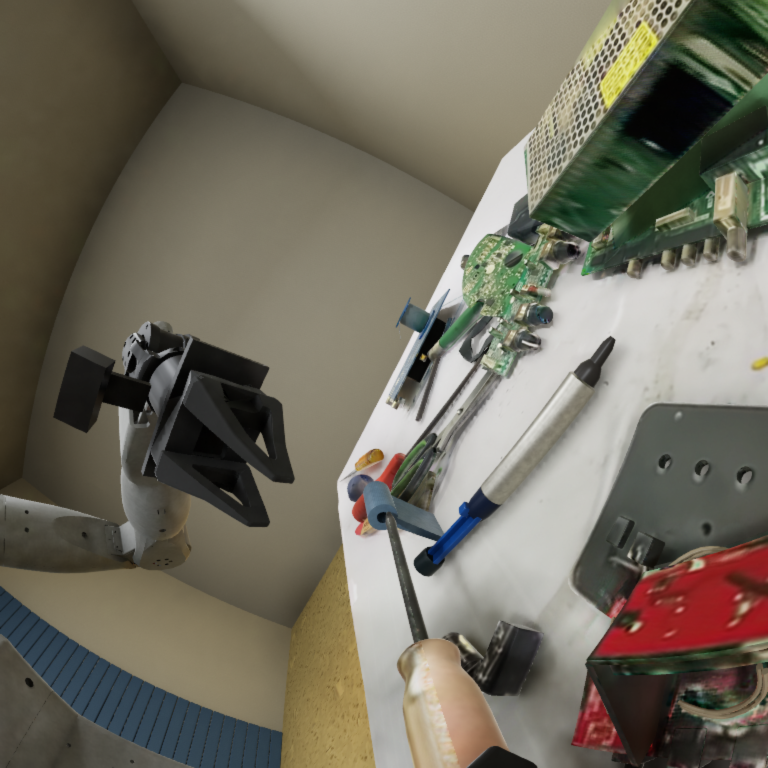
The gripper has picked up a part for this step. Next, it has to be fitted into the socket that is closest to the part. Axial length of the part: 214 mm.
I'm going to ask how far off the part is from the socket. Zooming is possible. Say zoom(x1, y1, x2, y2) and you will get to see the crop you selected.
zoom(330, 460, 430, 560)
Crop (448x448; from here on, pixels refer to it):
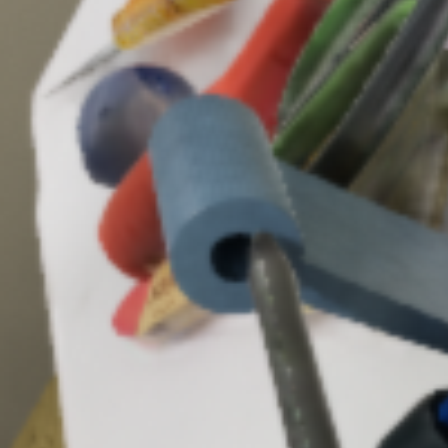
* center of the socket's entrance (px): (237, 257)
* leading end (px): (261, 240)
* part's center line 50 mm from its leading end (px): (315, 421)
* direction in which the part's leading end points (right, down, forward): [-0.11, -0.12, 0.99]
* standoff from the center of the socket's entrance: 0.04 cm
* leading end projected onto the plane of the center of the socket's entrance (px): (261, 239)

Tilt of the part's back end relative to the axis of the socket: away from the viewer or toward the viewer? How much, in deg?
toward, 1°

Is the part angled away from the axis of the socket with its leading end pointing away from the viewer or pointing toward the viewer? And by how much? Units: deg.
away, 1°

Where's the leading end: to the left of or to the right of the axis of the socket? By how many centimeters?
right, 0.40 cm

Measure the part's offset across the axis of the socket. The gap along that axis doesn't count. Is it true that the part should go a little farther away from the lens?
Yes

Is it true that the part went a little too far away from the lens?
No
